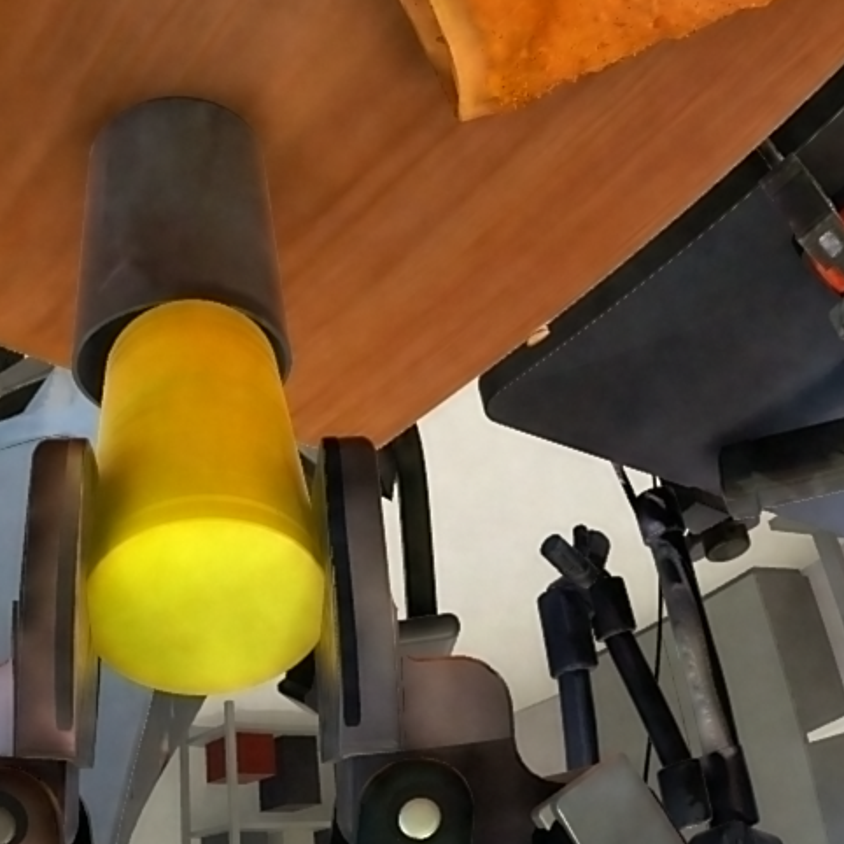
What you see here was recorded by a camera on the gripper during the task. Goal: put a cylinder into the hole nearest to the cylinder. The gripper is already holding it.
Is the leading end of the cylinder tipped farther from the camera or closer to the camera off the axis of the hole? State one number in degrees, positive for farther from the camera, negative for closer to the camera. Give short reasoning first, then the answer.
If it were straight, the cylinder would be seen about 55° from end-on
It's seen about 29° from end-on
Its back end leans 55 - 29 = 26° closer to the camera, so its leading end points farther from the camera
Answer: 26
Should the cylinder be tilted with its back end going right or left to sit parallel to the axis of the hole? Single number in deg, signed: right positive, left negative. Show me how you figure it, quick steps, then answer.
Leading end at (191, 376)
50 mm back along its center line: (202, 566)
If it were straight, that would be at (200, 655)
The difference has a component of 3.7 px right
At about 7.5 px/mm, that's 3.7 / 7.5 = 0.5 mm
Its back end leans asin(0.5 / 50) = 1° that way, so its leading end points left
Answer: -1
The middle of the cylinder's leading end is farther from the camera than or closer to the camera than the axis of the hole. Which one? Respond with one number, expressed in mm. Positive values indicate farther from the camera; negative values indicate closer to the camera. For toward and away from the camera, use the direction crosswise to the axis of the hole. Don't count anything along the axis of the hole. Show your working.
Leading end at (191, 376), hole at (181, 370)
Gap along the axis ≈ 14.3 mm
Pushed straight in, it lands at (189, 313)
Its miss has a component of 57.2 px closer to the camera
Scale that way ≈ 3.16 px/mm
Offset = 57.2 / 3.16 = 18.1 mm
Answer: -18.1
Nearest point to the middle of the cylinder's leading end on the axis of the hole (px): (183, 431)
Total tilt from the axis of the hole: 26°
